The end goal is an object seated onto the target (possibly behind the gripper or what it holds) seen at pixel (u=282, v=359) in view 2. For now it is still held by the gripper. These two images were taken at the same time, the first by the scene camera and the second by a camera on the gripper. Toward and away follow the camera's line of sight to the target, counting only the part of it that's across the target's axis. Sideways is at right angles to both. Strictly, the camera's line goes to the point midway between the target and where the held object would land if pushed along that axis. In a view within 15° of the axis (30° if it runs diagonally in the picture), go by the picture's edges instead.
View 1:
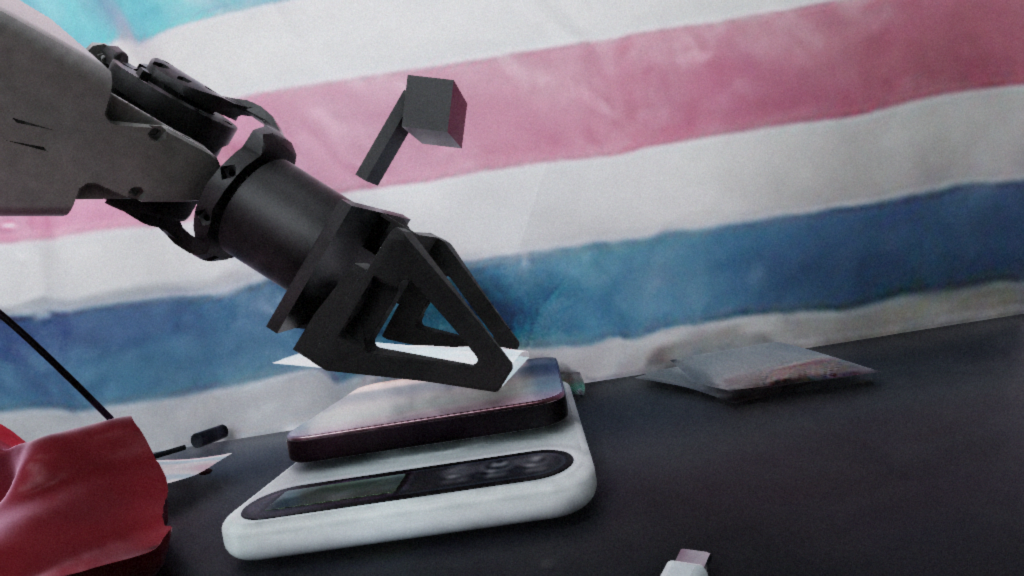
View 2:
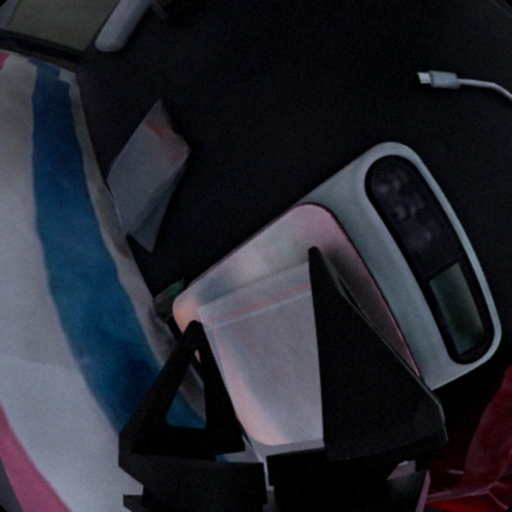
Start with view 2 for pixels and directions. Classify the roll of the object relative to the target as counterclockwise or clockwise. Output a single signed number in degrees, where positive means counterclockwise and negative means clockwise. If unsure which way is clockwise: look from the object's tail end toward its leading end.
-1
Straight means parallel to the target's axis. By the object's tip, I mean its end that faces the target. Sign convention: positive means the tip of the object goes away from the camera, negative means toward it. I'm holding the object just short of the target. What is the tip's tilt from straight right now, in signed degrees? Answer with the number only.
9
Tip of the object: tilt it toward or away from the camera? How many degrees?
Toward, 9°
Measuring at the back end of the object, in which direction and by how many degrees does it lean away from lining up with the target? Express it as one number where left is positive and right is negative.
+11°
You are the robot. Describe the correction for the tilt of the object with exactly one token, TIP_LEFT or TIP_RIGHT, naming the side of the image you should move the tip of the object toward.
TIP_LEFT
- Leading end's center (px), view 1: (416, 360)
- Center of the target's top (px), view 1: (442, 389)
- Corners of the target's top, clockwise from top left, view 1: (273, 441), (361, 384), (556, 354), (566, 396)
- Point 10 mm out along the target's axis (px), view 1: (439, 371)
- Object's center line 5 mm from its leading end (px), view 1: (417, 350)
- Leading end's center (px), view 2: (291, 388)
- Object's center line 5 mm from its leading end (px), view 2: (286, 391)
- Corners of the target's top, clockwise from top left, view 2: (165, 303), (316, 189), (432, 405), (258, 447)
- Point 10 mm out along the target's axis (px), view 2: (275, 368)
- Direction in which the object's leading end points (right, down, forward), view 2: [0.54, 0.10, 0.83]
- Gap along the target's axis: 18.5 mm
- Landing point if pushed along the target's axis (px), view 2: (303, 368)
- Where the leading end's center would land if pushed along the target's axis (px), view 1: (422, 395)
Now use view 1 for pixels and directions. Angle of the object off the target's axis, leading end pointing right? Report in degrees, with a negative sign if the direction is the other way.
-13
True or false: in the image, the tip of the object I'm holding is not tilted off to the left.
False
